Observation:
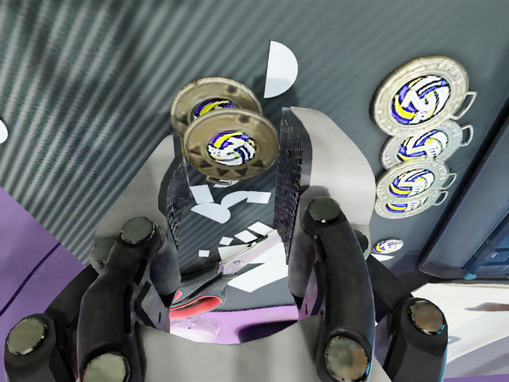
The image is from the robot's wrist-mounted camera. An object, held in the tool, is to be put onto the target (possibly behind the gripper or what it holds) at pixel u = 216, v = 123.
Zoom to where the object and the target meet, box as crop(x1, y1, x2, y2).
crop(140, 0, 370, 230)
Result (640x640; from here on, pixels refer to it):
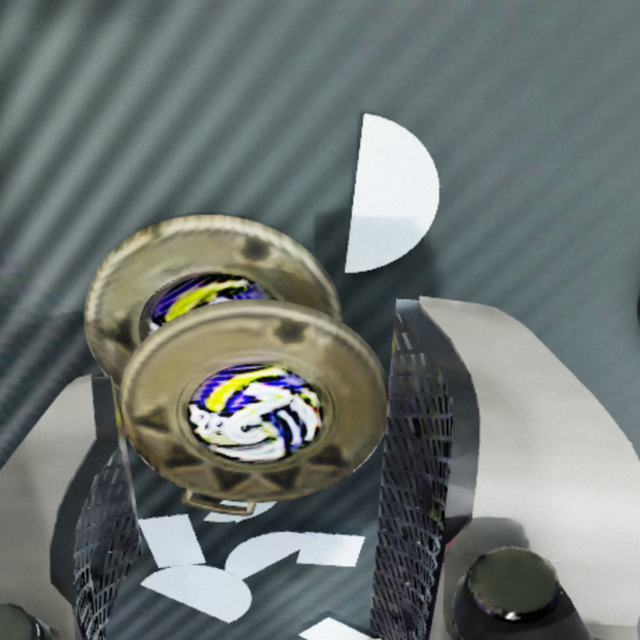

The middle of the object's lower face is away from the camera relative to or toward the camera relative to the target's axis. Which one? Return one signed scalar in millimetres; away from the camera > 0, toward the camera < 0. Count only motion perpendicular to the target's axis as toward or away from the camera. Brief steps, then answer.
Leading end at [252, 415], target at [211, 344]
Gap along the axis ≈ 11.8 mm
Pushed straight on, it lands at [251, 360]
Its miss has a component of 14.8 px away from the camera
Scale that way ≈ 5.21 px/mm
Offset = 14.8 / 5.21 = 2.8 mm
Answer: 2.8

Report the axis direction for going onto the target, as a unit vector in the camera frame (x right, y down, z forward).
[-0.05, -0.78, 0.63]

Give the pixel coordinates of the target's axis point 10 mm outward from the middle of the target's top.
[209, 390]

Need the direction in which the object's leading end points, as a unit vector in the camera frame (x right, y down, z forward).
[-0.05, -0.78, 0.63]

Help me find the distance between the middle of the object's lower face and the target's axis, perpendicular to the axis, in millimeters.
6.7 mm
